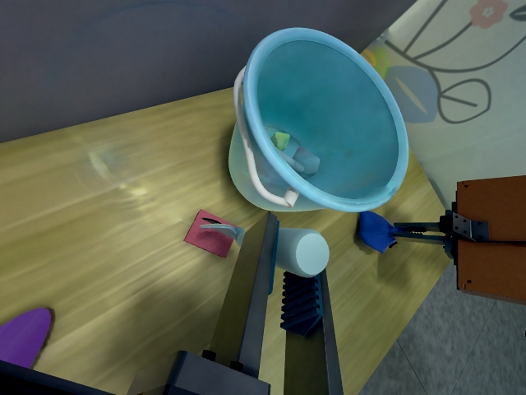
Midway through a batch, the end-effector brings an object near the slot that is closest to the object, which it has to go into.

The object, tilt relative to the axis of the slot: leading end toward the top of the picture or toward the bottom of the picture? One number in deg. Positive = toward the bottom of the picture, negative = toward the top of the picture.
-5
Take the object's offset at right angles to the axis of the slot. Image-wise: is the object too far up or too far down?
Too far down
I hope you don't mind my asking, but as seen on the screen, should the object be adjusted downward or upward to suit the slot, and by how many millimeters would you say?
Upward, 13.8 mm
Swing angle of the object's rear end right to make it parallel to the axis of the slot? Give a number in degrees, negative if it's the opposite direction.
-1
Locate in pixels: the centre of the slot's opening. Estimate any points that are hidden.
[216, 223]
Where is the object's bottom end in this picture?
[220, 231]
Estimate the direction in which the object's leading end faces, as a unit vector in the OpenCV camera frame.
[-0.40, 0.13, 0.91]
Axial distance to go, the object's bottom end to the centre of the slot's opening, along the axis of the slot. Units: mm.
Hard to tell from nearly end-on: roughly 22 to 54 mm. A side view would settle it.
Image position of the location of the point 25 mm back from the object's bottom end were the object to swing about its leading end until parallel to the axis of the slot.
[225, 230]
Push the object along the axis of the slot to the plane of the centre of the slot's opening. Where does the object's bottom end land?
[217, 232]
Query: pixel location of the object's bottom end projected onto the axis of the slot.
[220, 221]
